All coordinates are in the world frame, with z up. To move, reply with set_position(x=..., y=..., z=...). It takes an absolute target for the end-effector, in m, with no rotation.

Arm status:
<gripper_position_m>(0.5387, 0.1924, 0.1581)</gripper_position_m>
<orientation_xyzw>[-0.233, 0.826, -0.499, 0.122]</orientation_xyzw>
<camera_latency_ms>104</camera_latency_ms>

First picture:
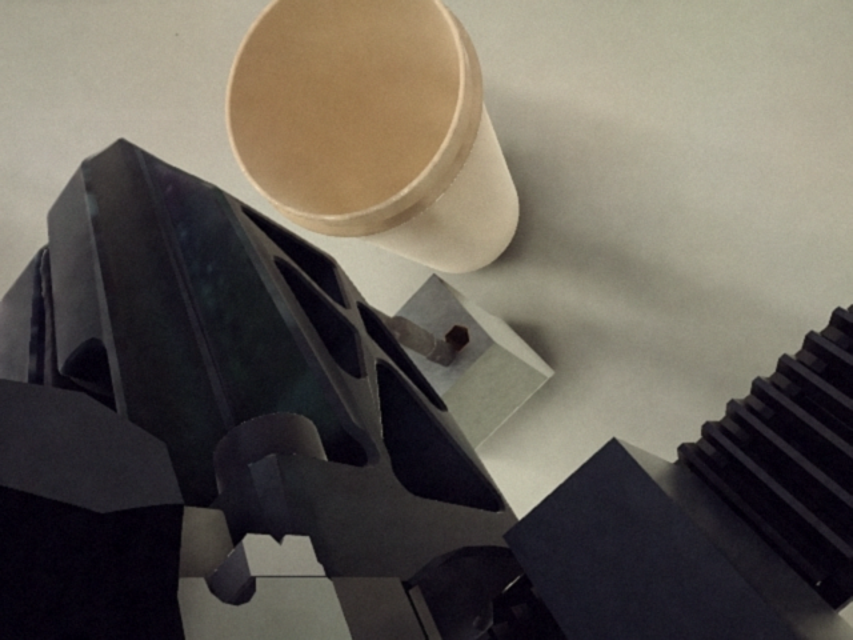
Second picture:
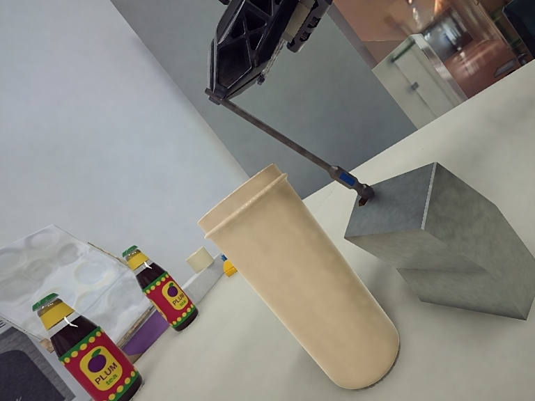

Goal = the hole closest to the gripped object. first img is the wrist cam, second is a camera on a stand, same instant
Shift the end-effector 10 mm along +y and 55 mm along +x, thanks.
set_position(x=0.5937, y=0.2024, z=0.1581)
